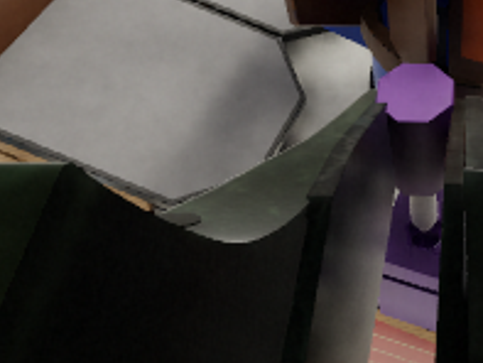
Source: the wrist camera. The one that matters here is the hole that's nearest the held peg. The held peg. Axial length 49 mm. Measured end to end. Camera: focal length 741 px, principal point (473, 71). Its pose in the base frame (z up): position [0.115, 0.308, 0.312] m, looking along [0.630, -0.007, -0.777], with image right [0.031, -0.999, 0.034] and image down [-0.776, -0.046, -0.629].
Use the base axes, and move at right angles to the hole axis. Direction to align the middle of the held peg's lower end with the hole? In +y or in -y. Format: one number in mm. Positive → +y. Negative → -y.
0
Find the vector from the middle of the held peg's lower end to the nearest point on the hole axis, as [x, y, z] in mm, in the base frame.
[0.0, -0.2, 0.0]
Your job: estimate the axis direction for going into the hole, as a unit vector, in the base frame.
[0.00, 0.00, -1.00]
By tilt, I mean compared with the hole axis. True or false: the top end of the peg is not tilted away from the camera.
False
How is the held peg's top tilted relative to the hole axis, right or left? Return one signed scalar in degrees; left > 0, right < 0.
+1.1
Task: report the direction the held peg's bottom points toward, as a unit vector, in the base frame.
[-0.04, -0.02, -1.00]
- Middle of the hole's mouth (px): (425, 232)
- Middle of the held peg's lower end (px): (424, 225)
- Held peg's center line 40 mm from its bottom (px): (417, 120)
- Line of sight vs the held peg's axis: 29.6°
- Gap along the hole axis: 3 mm
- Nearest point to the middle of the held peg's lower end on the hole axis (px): (425, 225)
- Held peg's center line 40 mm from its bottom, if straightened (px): (421, 127)
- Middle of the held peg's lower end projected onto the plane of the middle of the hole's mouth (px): (425, 232)
